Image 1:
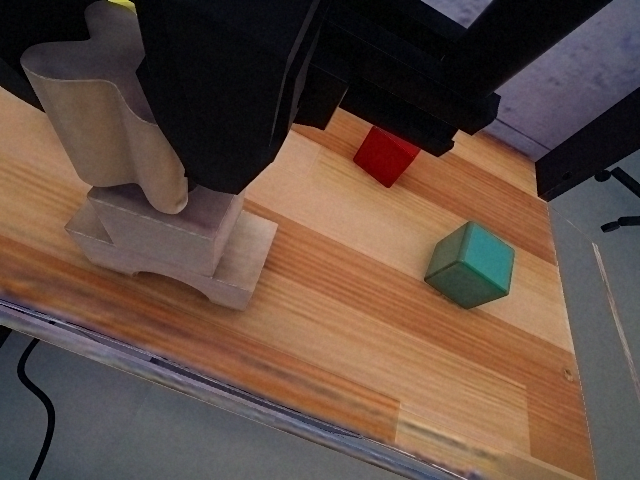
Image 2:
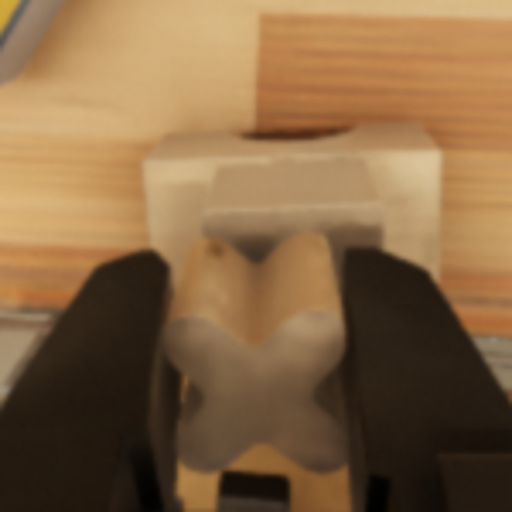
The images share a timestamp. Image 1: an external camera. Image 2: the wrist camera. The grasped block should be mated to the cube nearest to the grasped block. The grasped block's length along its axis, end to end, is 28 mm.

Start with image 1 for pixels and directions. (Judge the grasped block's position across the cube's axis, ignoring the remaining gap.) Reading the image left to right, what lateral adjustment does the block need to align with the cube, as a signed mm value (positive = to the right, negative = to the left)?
+5.6 mm

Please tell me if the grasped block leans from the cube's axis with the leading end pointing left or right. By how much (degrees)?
left, 1°

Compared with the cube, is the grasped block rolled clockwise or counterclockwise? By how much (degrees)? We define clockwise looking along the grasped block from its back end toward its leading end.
0°

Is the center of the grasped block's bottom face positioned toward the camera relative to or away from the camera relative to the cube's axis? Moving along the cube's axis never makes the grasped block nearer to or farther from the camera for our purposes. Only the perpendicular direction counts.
away

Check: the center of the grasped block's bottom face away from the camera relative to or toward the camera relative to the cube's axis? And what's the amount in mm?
away, 2.1 mm

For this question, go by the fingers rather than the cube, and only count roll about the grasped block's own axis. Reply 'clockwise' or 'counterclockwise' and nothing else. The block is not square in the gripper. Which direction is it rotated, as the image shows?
counterclockwise

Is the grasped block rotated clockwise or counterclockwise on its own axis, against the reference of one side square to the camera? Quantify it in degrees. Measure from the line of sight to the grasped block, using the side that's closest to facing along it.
clockwise, 33°

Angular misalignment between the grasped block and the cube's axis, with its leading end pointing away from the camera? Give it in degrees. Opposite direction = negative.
1

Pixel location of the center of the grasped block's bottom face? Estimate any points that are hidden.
[152, 162]

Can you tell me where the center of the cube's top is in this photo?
[178, 174]

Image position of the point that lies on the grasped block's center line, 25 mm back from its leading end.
[136, 72]

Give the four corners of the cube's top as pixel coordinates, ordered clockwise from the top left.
[147, 116], [253, 159], [213, 241], [81, 195]

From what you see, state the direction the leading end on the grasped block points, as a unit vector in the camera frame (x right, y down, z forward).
[-0.35, 0.44, 0.83]

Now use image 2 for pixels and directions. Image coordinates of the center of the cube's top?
[295, 289]

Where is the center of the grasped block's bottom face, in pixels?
[260, 303]

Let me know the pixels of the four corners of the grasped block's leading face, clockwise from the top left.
[183, 238], [329, 230], [335, 365], [196, 370]

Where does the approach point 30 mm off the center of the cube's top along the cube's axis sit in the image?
[296, 386]

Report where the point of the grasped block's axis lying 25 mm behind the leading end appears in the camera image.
[258, 384]

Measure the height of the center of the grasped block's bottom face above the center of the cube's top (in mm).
2.5 mm

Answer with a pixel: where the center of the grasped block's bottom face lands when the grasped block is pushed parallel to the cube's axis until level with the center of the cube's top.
[260, 296]

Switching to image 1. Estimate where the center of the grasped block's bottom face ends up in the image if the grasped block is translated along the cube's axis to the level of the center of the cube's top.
[153, 169]

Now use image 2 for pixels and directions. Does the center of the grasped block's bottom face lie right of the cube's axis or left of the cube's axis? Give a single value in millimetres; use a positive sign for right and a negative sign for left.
-5.7
